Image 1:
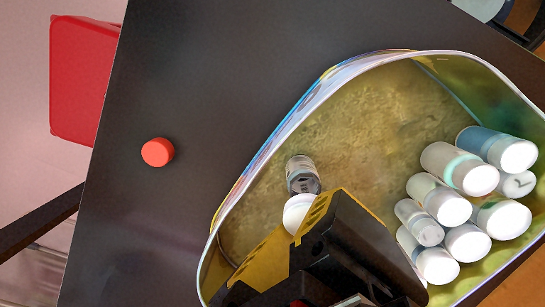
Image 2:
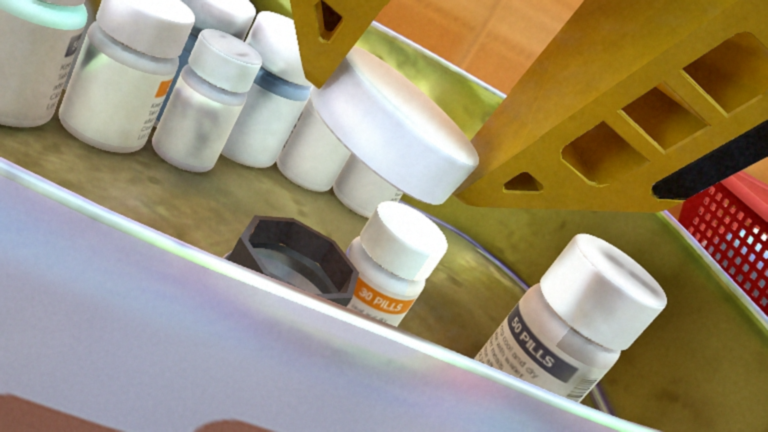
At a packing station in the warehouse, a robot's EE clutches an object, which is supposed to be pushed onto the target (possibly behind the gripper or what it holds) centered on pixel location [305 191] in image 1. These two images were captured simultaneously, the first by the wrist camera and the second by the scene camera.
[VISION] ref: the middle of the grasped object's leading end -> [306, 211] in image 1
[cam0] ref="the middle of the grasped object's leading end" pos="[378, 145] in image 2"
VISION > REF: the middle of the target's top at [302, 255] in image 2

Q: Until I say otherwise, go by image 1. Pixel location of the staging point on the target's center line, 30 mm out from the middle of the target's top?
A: [310, 211]

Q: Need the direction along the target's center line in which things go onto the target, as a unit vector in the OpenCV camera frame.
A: [0.02, -0.33, 0.94]

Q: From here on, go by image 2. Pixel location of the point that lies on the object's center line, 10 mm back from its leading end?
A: [412, 105]

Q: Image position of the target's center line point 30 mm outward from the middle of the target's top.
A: [371, 137]

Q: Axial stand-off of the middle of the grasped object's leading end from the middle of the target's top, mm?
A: 29.9 mm

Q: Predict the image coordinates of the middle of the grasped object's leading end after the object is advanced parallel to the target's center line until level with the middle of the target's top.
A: [308, 262]

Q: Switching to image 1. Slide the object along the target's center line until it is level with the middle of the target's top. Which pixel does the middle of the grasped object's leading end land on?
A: [302, 191]

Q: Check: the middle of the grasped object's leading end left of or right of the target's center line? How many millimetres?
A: 2.2 mm left

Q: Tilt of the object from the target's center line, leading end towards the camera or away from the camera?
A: towards

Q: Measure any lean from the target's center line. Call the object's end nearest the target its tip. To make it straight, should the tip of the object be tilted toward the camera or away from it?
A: The tip should be tilted 8° away from the camera.

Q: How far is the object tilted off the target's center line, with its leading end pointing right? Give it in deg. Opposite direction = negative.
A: 7
